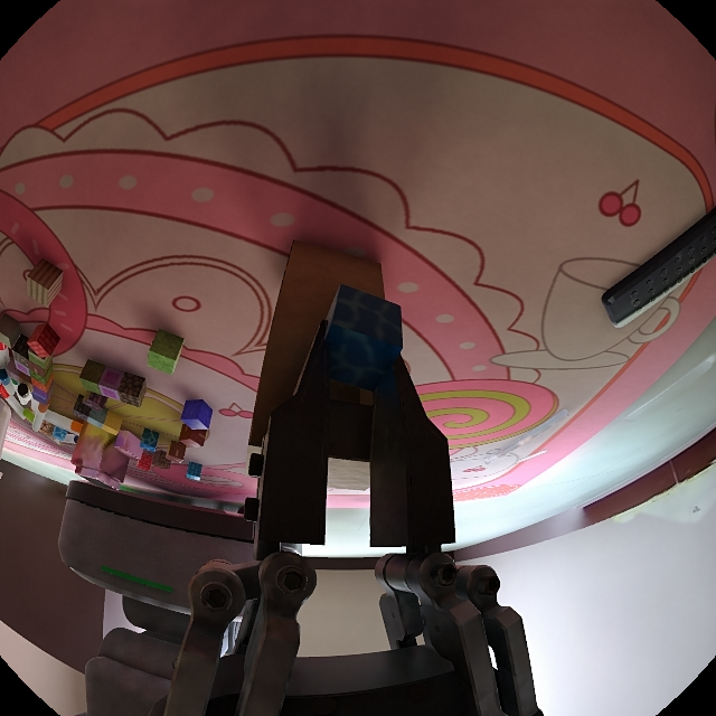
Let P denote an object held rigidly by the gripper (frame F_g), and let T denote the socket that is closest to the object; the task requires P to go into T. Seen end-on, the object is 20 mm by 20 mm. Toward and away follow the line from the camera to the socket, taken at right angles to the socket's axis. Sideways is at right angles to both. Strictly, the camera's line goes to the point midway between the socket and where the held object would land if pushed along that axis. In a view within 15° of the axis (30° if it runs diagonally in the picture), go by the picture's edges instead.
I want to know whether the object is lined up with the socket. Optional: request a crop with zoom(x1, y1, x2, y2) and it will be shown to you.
zoom(260, 300, 410, 450)
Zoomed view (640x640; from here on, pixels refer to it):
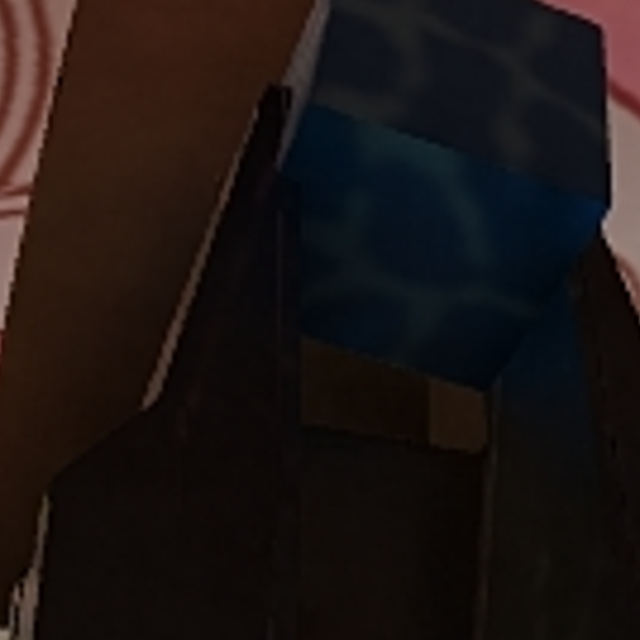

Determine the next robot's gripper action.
Tilt the object's tail end 5.4° toward the camera, pivoting on its leading end. Roll it 7.4° counterclockwise, as seen from its tail end. Then slide it straight in.

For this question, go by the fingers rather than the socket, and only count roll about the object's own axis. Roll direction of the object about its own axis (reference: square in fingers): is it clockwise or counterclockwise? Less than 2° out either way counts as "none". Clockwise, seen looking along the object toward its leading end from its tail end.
clockwise

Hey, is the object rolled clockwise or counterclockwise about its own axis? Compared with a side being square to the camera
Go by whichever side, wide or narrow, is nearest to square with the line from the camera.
counterclockwise
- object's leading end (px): [369, 257]
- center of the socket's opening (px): [346, 306]
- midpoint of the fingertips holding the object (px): [407, 131]
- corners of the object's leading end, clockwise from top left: [262, 129], [498, 209], [488, 400], [216, 315]
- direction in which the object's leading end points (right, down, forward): [-0.36, 0.65, 0.67]
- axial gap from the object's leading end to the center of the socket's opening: 6.1 mm
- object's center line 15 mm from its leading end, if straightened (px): [440, 124]
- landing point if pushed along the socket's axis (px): [345, 303]
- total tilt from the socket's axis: 5.4°
